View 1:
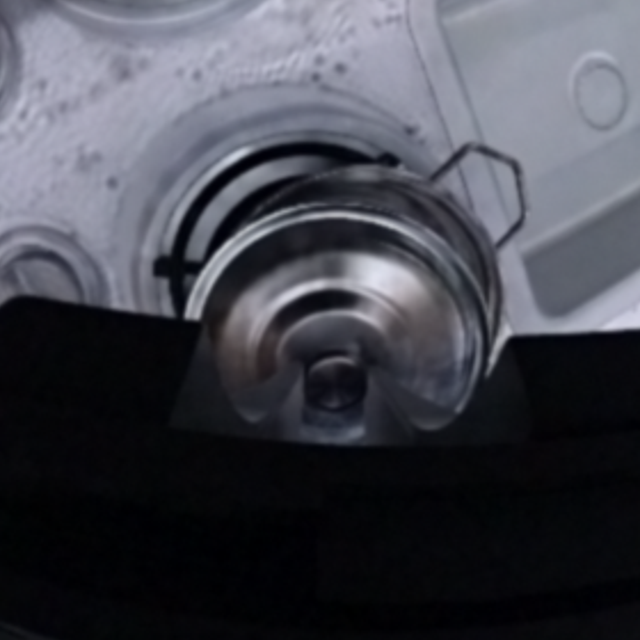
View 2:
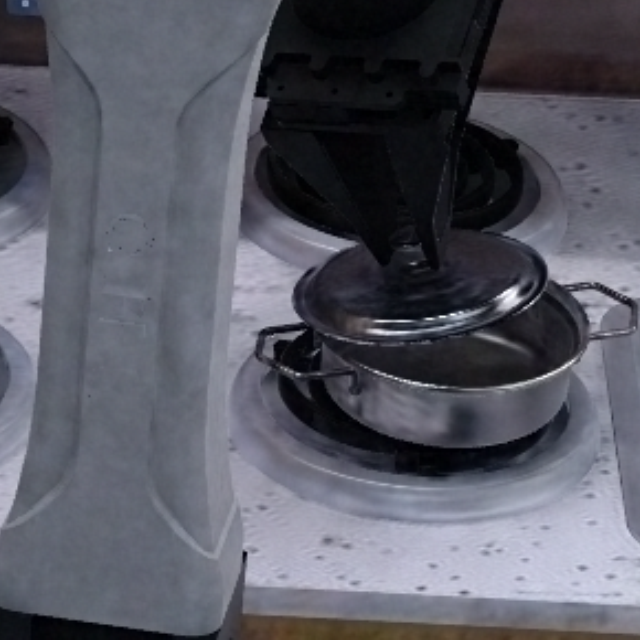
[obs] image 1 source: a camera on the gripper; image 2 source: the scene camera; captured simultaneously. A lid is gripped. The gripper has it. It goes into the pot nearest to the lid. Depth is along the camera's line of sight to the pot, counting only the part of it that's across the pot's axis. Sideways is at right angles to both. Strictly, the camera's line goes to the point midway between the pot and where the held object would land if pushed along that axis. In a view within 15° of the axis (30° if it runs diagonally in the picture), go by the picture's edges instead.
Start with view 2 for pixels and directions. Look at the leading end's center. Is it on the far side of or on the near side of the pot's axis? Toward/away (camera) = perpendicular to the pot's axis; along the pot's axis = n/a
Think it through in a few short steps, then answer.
View 2: leading end at (420, 287), pot at (450, 317)
View 1: leading end at (336, 353), pot at (363, 323)
Let g be the gap along the axis, d the offset away from view 2's camera, and s the offset to the right in view 2
s ≈ -11.6 mm
In view 2 it looks 9.4 mm out along the axis: 0.87 g + 0.49 d = 9.4
In view 1 it looks 2.6 mm out along the axis: 0.4 g - 0.87 d + 0.29 s = 2.6
Solving: g = 11.6 mm, d = -1.5 mm
Final answer: Near side
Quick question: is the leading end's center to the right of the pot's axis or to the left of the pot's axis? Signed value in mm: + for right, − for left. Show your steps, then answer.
Leading end at (420, 287), pot at (450, 317)
Gap along the axis ≈ 11.7 mm
Pushed straight in, it lands at (417, 315)
Its miss has a component of 32.7 px left
Scale that way ≈ 2.82 px/mm
Offset = 32.7 / 2.82 = 11.6 mm
Final answer: -11.6
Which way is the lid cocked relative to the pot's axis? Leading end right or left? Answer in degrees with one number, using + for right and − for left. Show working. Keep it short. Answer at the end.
Leading end at (420, 287)
20 mm back along its center line: (413, 236)
If it were straight, that would be at (424, 238)
The difference has a component of 11.1 px left
At about 2.84 px/mm, that's 11.1 / 2.84 = 3.9 mm
Its tail end leans asin(3.9 / 20) = 11° that way, so its leading end points right
Final answer: 11
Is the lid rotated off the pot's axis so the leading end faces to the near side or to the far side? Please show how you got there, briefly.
If it were straight, the lid would be seen about 61° from end-on
It's seen about 64° from end-on
Its tail end leans 64 - 61 = 3° to the far side, so its leading end points to the near side
Final answer: Near side
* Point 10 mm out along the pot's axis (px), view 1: (370, 334)
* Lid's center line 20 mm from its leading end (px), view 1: (335, 381)
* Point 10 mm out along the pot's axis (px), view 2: (452, 292)
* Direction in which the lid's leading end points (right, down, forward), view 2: [0.14, 0.90, 0.42]
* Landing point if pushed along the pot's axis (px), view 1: (329, 339)
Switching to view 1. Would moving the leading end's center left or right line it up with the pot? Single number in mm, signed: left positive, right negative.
-11.6
